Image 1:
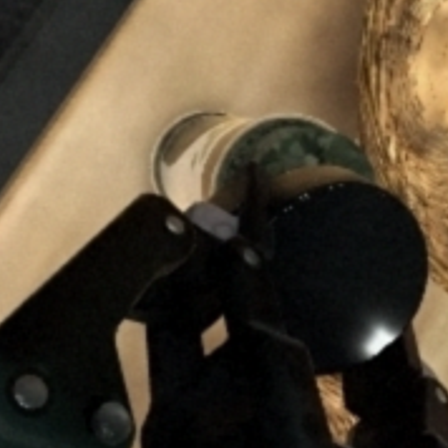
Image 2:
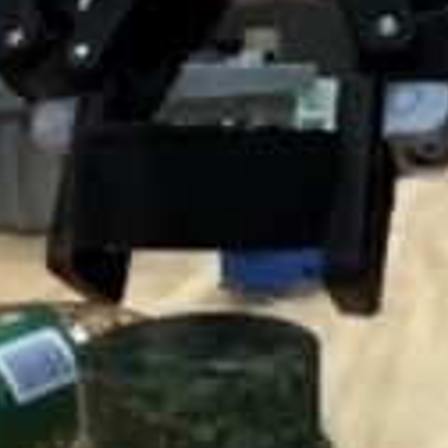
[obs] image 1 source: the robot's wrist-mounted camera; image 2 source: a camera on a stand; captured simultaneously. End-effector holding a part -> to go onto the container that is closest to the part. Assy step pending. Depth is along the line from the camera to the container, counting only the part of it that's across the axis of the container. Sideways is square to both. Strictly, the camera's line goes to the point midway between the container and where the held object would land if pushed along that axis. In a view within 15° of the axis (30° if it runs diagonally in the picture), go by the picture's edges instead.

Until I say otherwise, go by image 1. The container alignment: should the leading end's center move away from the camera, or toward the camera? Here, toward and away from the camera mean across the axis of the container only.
away
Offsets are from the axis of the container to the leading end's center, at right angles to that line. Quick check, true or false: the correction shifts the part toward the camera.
False
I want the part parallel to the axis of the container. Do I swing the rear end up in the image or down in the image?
up
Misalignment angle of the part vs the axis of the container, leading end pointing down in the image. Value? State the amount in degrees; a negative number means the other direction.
-8.5
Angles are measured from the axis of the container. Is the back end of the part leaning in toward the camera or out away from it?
toward
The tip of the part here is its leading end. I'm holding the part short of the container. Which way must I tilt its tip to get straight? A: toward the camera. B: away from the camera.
A
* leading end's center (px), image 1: (314, 255)
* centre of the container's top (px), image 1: (315, 199)
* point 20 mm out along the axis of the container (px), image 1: (346, 209)
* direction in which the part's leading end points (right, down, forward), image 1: [-0.38, -0.17, 0.91]
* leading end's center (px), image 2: (209, 242)
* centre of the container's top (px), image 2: (196, 346)
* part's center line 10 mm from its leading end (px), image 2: (210, 185)
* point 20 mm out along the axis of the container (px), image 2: (189, 228)
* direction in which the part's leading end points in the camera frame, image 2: [-0.01, 0.98, 0.22]
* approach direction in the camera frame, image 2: [0.04, 0.93, 0.36]
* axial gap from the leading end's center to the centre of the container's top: 14.6 mm
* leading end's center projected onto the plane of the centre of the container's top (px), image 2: (213, 321)
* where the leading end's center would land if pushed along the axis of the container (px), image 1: (294, 245)
